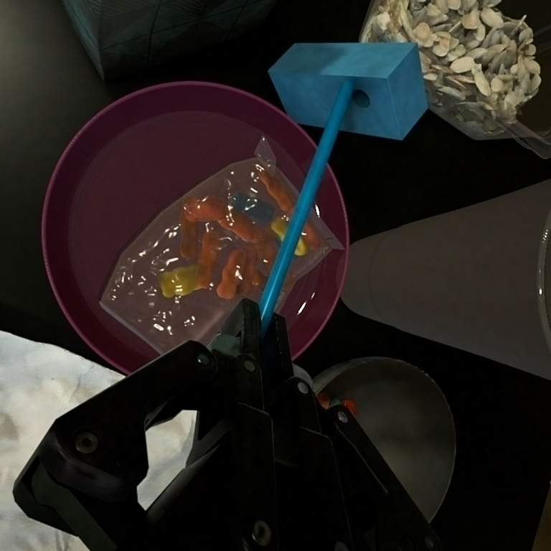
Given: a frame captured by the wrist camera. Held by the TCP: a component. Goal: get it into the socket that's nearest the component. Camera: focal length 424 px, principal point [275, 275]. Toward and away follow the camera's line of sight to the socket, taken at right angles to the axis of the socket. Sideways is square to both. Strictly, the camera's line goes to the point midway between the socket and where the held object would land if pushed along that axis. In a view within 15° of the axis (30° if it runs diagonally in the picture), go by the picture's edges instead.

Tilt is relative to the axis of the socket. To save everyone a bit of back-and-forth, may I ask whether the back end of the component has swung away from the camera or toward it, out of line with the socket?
Toward

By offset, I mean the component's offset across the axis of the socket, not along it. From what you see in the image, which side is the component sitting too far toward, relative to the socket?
The left

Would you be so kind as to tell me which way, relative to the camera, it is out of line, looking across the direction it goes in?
Toward the camera

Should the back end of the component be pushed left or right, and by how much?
Left, 17°

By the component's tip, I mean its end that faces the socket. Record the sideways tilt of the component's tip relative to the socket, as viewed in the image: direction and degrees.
Left, 17°
